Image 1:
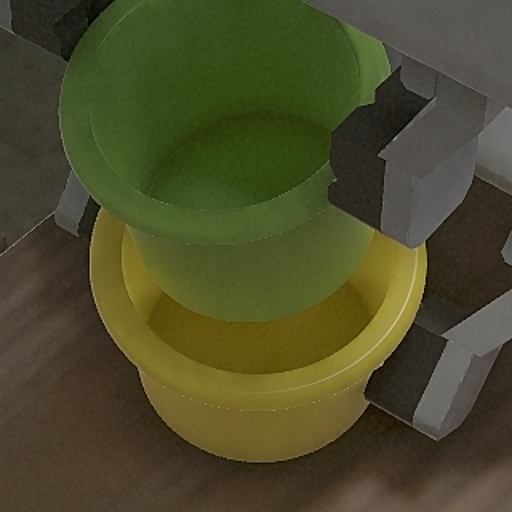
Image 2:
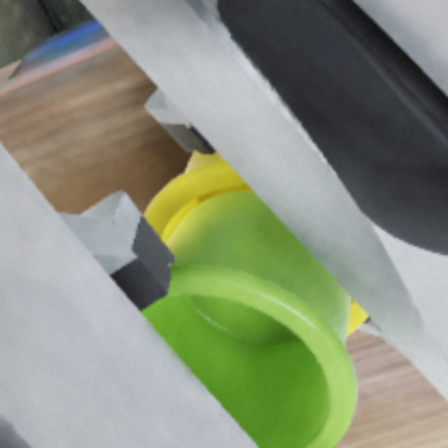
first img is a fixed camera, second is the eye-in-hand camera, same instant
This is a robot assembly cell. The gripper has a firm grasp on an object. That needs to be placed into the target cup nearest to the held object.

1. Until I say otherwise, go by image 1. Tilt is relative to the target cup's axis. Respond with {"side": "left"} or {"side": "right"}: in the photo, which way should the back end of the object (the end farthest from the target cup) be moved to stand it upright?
{"side": "right"}

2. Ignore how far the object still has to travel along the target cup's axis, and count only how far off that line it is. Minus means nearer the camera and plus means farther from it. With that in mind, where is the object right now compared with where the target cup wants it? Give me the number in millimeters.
+4.0 mm

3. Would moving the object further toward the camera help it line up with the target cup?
Yes

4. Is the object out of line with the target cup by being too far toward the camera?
No
